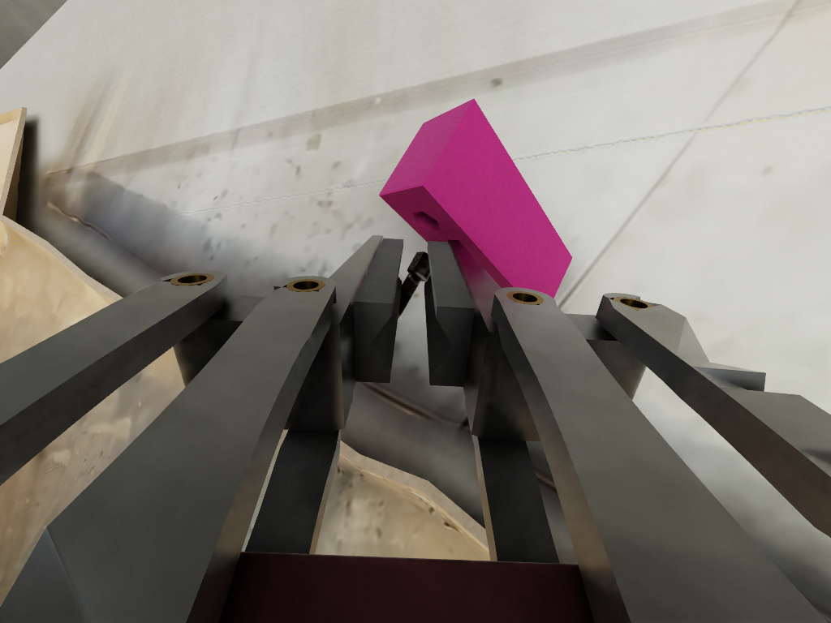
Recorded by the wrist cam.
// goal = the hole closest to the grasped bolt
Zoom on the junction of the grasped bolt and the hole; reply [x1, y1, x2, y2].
[360, 180, 530, 350]
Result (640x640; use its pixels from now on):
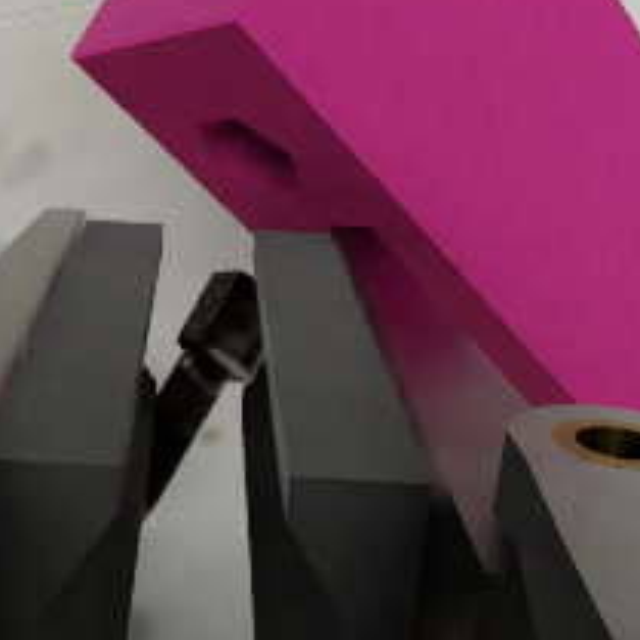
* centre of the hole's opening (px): [250, 156]
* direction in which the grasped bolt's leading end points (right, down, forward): [0.46, -0.86, 0.23]
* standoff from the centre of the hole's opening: 12 mm
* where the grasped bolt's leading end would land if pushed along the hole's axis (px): [305, 196]
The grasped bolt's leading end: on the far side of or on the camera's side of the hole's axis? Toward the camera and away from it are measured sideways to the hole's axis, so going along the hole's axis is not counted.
far side
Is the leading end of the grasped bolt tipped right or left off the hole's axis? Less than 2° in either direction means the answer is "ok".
ok
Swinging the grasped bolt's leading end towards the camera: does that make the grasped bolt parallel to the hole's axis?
yes
